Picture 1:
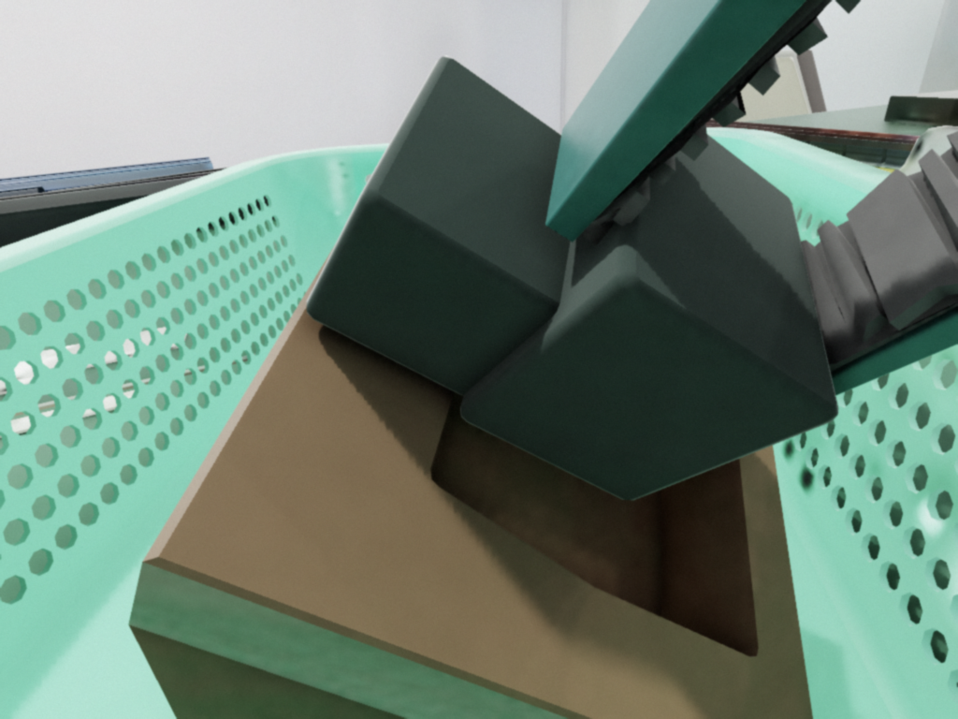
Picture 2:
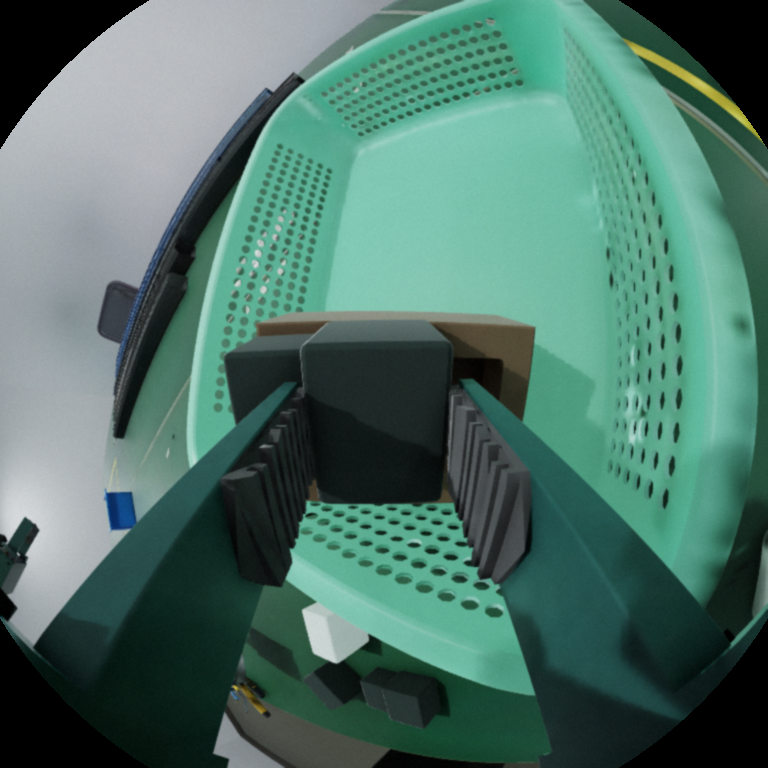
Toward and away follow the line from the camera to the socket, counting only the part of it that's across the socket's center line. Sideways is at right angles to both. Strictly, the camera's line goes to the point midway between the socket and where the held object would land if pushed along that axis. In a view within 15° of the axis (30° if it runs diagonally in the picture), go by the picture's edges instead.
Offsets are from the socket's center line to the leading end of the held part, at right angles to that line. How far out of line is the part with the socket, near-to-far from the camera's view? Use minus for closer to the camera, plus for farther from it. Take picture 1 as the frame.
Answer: -3 mm
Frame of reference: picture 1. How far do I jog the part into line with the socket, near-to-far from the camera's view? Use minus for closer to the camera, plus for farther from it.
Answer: +3 mm
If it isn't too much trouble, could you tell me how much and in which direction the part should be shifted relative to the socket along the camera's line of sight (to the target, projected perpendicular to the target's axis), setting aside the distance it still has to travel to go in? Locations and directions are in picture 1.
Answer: 3 mm away from the camera
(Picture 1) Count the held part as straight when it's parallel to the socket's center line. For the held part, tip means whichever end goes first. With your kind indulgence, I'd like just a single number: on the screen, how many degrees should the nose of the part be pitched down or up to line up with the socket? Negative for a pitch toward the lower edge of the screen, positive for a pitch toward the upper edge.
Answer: -2°
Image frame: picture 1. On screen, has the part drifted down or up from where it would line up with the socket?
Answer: Up
